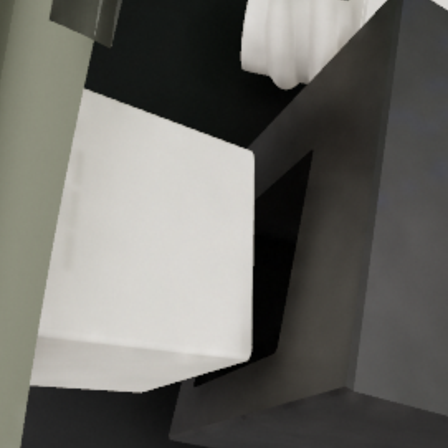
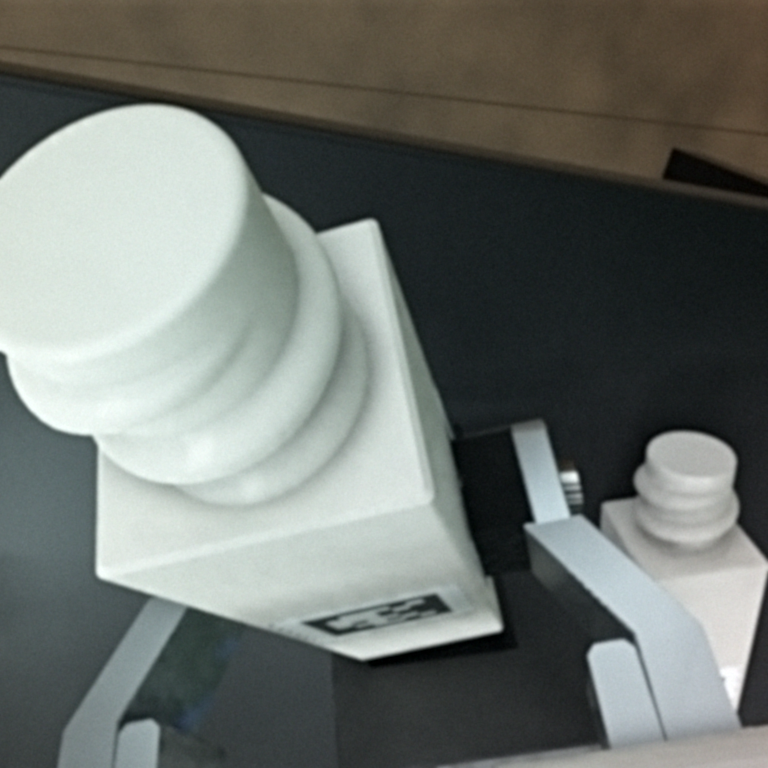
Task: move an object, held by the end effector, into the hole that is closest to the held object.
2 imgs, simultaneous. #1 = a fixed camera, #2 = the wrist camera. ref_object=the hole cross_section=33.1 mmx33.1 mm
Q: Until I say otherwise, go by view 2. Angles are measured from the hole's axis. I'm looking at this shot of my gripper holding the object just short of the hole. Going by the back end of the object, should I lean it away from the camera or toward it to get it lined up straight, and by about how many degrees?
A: Away from the camera, 13°

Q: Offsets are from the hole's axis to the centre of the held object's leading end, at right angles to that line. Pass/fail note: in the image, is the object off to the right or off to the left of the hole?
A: Off to the left

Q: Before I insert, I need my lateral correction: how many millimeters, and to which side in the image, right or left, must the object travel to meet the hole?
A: 3.3 mm, right

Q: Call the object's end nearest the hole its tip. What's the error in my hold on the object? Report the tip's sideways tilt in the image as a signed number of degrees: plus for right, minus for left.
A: 9°

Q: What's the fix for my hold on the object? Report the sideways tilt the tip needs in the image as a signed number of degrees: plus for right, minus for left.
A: -9°

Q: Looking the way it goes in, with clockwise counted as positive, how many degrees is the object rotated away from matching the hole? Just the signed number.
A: -2

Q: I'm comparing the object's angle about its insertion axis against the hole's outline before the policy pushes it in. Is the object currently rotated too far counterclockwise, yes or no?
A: Yes.

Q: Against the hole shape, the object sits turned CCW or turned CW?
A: CCW
